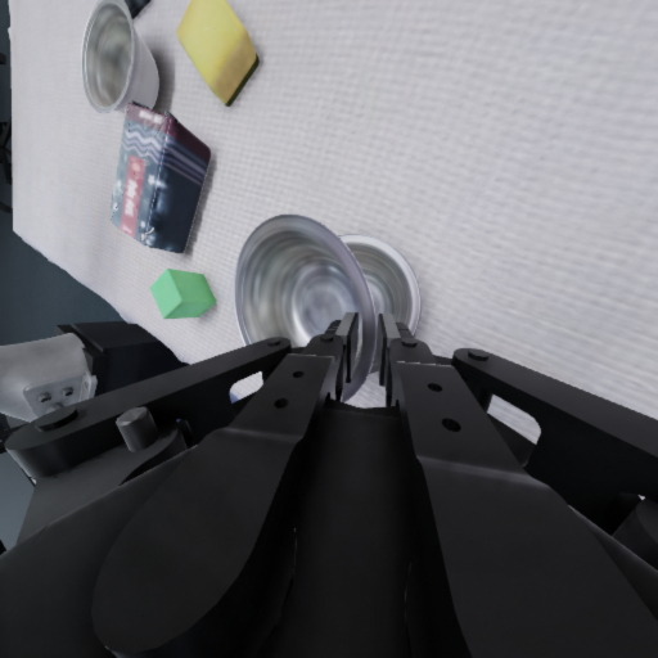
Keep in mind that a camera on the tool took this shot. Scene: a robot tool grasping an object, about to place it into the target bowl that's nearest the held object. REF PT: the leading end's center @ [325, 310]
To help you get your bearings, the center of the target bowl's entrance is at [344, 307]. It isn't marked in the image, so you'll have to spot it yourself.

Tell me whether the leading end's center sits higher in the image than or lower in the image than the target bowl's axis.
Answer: Lower
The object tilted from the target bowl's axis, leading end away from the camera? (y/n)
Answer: No
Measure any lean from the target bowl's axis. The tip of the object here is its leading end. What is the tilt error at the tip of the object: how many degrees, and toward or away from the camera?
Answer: 15.7° toward the camera
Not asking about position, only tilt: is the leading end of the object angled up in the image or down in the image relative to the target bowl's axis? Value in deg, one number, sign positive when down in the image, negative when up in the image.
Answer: -8.5
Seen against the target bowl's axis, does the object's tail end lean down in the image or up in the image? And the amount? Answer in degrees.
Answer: Down, 8.5 degrees
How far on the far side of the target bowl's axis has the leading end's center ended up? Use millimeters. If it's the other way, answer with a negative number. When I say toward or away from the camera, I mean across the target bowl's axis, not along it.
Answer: 11.6
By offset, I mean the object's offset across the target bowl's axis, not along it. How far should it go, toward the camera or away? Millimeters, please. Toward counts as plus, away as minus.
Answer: +11.6 mm
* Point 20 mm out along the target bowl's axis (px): [337, 307]
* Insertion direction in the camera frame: [0.36, -0.10, 0.93]
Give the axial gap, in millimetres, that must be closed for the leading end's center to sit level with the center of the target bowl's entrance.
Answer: Can't tell exactly at this size: roughly 11 to 31 mm. A closer look would help.
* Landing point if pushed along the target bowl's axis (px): [333, 310]
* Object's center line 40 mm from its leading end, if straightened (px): [303, 311]
